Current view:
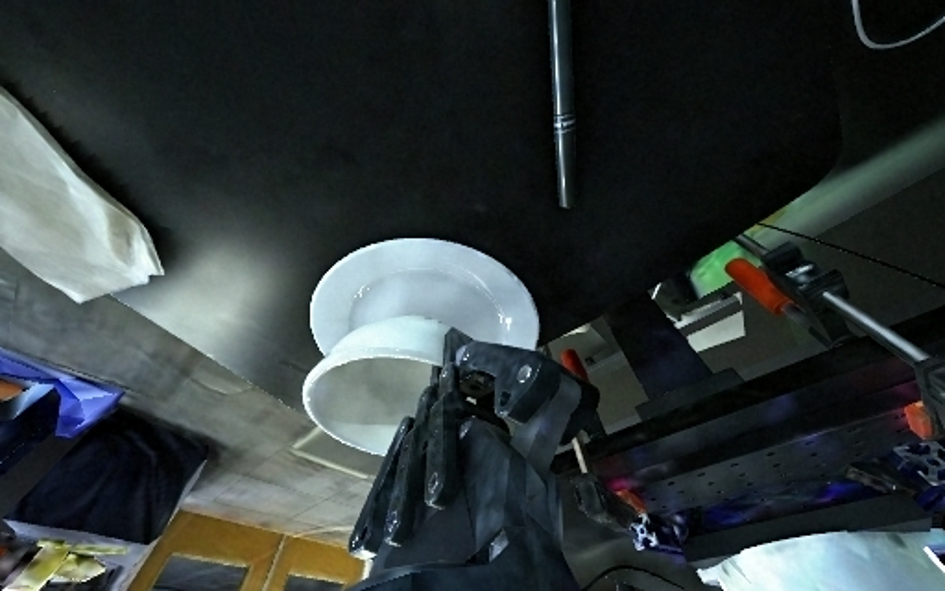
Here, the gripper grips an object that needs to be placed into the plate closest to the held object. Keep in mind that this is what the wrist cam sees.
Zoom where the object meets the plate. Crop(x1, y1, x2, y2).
crop(250, 30, 730, 510)
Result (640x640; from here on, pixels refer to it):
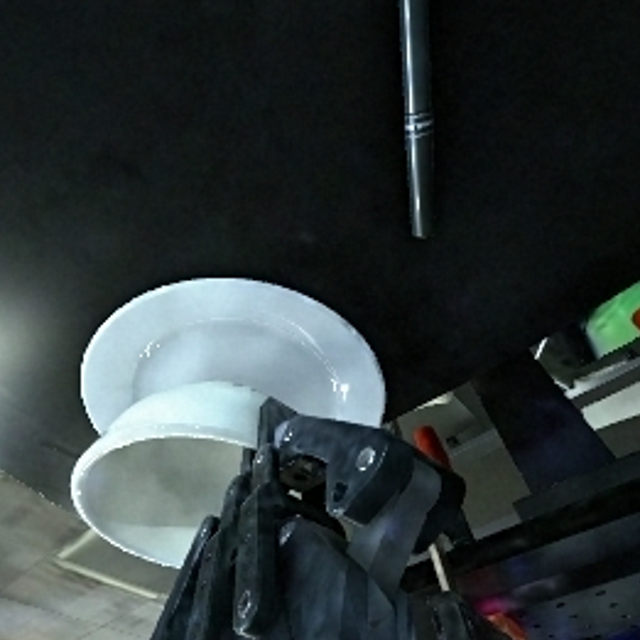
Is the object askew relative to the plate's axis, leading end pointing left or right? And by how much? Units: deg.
2.1° right
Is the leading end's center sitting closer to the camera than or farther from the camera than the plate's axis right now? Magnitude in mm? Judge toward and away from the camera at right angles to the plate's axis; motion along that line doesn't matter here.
Hard to tell from this view: somewhere between 3 mm closer and 7 mm farther. I'd look again from closer, or from another side.
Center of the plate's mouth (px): x=237, y=414
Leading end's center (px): x=224, y=422
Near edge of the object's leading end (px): x=230, y=380
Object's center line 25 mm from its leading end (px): x=218, y=454
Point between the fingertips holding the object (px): x=275, y=419
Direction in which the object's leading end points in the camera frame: [0.02, -0.62, 0.79]
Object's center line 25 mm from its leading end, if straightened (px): x=219, y=454
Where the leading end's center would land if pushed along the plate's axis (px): x=226, y=415
